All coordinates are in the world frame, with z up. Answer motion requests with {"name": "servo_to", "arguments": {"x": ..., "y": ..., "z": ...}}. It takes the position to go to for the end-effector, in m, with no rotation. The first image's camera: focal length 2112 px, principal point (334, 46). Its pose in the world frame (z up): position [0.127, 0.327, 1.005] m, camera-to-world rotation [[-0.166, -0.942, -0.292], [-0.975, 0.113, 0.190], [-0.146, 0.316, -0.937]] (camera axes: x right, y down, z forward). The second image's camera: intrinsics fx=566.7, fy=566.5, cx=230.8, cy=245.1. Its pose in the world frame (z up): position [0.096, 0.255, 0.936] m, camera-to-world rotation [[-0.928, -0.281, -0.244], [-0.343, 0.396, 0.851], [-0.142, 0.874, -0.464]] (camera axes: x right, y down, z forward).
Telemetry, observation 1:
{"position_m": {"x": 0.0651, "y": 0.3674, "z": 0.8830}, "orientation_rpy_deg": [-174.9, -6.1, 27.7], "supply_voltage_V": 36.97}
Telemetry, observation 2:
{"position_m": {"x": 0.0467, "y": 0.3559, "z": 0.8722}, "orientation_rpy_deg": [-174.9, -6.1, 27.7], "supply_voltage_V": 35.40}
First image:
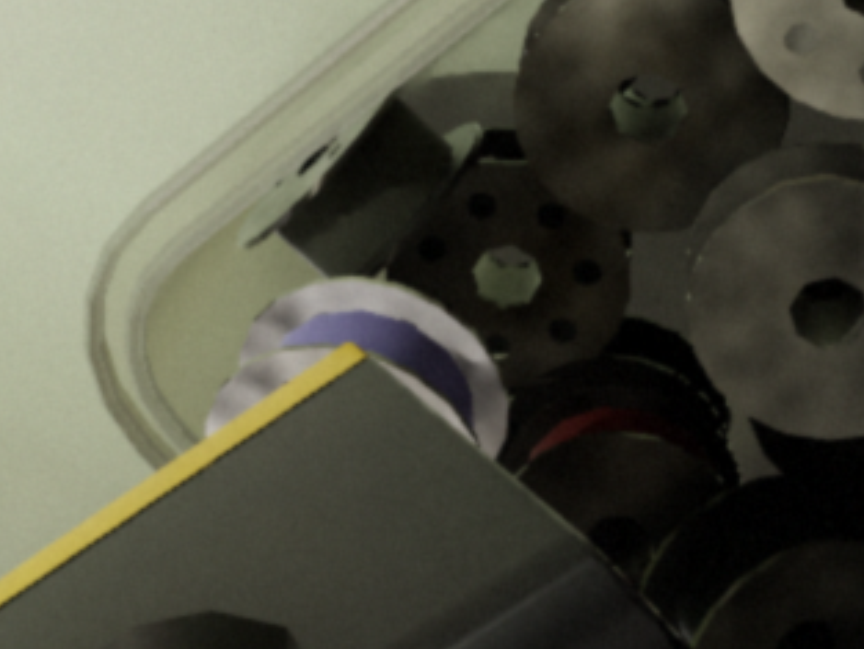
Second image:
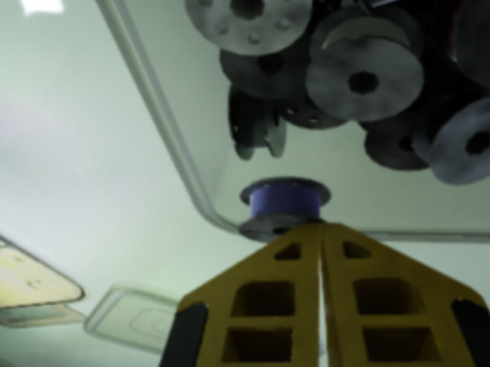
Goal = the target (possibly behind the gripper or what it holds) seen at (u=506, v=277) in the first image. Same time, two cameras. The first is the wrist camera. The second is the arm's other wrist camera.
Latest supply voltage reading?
35.40 V
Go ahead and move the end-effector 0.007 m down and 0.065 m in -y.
{"name": "servo_to", "arguments": {"x": 0.0467, "y": 0.2909, "z": 0.8652}}
